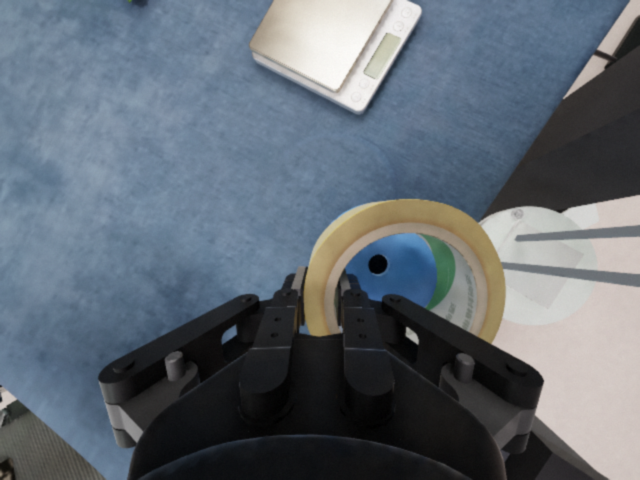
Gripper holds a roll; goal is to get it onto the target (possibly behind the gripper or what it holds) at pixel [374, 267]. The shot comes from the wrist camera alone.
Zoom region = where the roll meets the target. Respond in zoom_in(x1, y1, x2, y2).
zoom_in(250, 150, 490, 390)
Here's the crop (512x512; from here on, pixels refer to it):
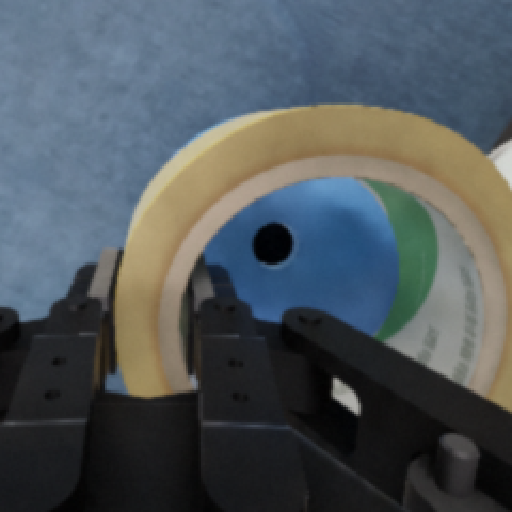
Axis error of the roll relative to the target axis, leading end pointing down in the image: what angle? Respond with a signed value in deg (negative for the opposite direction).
-11
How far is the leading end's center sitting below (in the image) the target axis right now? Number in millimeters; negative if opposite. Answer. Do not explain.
+3.9
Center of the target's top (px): (265, 250)
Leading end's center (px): (283, 268)
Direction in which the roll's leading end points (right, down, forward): [0.02, -0.15, 0.99]
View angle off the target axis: 7 degrees
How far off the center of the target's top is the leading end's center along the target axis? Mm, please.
Can't tell exactly when looking along the axis: roughly 7 to 28 mm. A side view would help.
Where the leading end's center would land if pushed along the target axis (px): (274, 261)
